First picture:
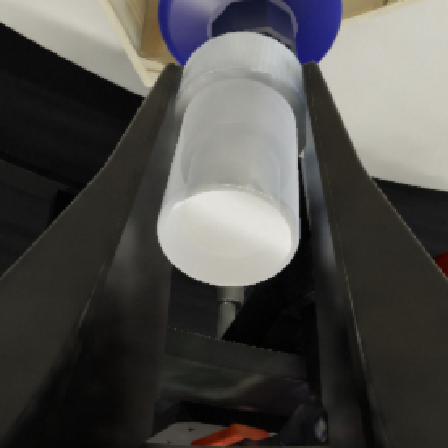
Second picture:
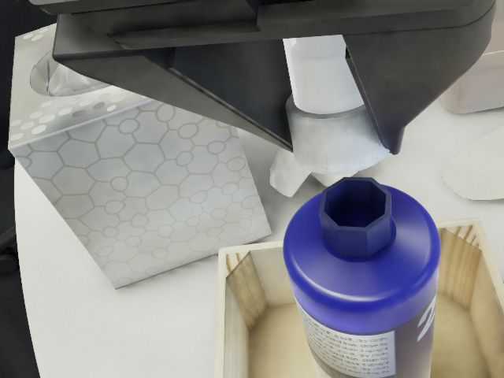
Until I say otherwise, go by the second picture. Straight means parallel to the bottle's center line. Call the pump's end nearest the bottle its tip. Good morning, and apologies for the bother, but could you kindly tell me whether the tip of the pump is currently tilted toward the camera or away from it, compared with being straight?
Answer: Toward
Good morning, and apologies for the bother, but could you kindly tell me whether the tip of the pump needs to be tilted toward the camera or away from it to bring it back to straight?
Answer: Away
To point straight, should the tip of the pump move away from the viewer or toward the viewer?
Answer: away
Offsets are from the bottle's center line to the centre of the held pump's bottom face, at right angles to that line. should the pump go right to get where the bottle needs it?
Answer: yes
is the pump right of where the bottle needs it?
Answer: no
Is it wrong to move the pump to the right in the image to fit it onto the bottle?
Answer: No
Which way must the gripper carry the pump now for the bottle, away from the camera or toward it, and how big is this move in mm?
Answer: Toward the camera, 6.7 mm.
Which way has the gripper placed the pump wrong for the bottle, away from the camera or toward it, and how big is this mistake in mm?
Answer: Away from the camera, 6.7 mm.
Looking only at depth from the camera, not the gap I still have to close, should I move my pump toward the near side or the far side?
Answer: Toward the near side.
